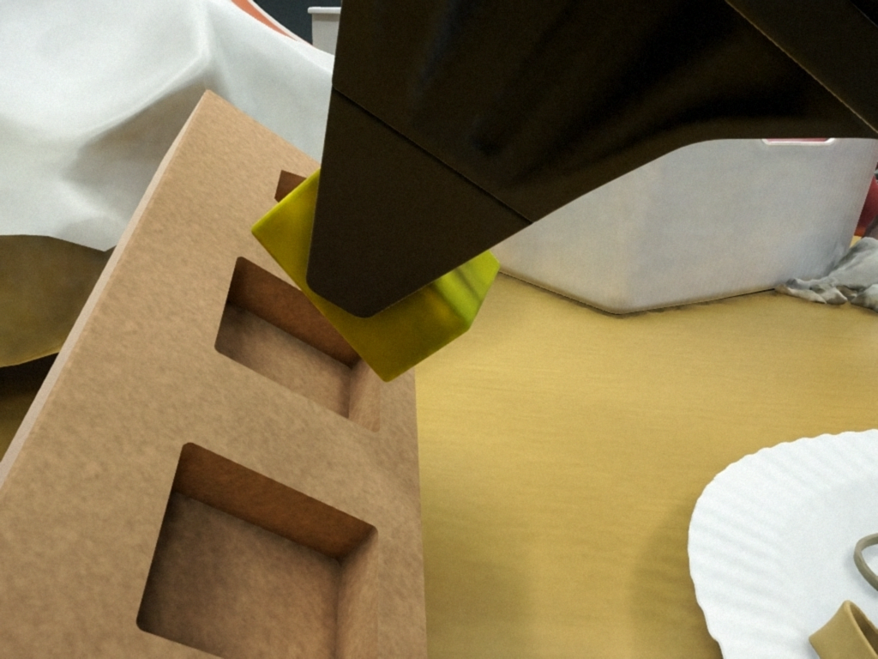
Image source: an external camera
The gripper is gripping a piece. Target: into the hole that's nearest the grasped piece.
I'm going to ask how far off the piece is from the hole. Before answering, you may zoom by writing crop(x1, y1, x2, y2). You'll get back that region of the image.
crop(20, 90, 510, 580)
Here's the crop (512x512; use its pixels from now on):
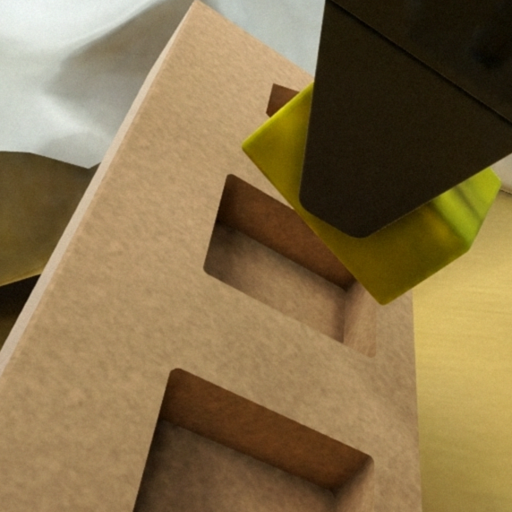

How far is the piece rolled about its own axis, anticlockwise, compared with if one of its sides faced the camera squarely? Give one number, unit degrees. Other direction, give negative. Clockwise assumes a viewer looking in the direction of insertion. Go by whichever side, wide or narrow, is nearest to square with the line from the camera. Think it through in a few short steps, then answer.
Across its leading end, its midline runs from (274, 118) to (406, 269)
Square to the camera, that would run from (277, 117) to (405, 272)
So it's rolled about 4° anticlockwise
So: 4

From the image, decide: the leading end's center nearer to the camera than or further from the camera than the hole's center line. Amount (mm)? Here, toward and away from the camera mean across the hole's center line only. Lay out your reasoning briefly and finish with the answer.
Leading end at (342, 195), hole at (299, 263)
Gap along the axis ≈ 18.8 mm
Pushed straight in, it lands at (279, 269)
Its miss has a component of 17.7 px nearer to the camera
Scale that way ≈ 3.27 px/mm
Offset = 17.7 / 3.27 = 5.4 mm
So: 5.4 mm nearer

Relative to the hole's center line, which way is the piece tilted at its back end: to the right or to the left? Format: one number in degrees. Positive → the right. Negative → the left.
9

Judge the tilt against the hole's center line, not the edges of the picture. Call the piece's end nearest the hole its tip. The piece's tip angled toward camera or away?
away

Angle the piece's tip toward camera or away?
toward

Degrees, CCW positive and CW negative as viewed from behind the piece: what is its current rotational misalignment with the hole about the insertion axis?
-20°

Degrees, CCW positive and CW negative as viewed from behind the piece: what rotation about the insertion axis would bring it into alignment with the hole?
20°

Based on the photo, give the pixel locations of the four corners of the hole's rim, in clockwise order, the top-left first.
(228, 171), (376, 257), (375, 361), (199, 270)

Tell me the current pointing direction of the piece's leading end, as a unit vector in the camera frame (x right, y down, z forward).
[-0.72, 0.51, 0.46]

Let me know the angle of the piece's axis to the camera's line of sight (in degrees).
60

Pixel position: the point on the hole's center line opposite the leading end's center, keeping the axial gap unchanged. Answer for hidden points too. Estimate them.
(361, 191)
